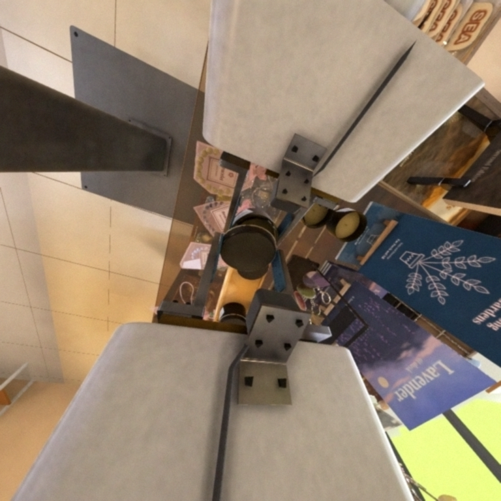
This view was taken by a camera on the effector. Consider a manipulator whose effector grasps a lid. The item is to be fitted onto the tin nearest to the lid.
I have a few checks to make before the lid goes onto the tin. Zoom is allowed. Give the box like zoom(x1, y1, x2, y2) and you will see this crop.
zoom(190, 180, 290, 280)
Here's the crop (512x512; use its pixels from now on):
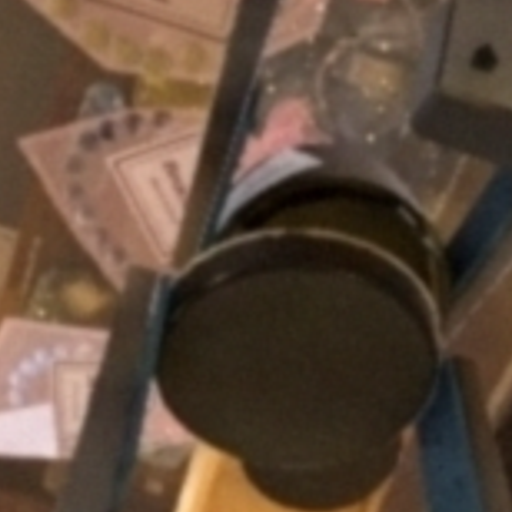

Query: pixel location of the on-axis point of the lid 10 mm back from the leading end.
(296, 378)

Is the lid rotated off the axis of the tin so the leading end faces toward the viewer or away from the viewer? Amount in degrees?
16.3° toward

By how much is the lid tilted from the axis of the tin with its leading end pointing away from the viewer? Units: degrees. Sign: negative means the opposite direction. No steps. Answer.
-16.3

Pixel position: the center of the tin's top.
(332, 307)

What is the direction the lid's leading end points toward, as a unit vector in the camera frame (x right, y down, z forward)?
[-0.01, -0.69, 0.72]

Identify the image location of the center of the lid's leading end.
(296, 347)

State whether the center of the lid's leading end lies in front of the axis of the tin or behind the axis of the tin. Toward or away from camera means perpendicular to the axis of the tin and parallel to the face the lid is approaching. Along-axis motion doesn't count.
Behind

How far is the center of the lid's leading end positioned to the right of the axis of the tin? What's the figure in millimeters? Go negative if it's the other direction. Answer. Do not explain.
-10

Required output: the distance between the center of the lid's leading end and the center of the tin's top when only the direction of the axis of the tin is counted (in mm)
16

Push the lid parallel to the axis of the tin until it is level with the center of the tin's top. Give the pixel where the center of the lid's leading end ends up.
(293, 320)

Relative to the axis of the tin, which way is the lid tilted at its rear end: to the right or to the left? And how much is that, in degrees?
6.1° left

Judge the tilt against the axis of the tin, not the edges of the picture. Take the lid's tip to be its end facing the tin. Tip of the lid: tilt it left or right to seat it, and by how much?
Left by 6.1°
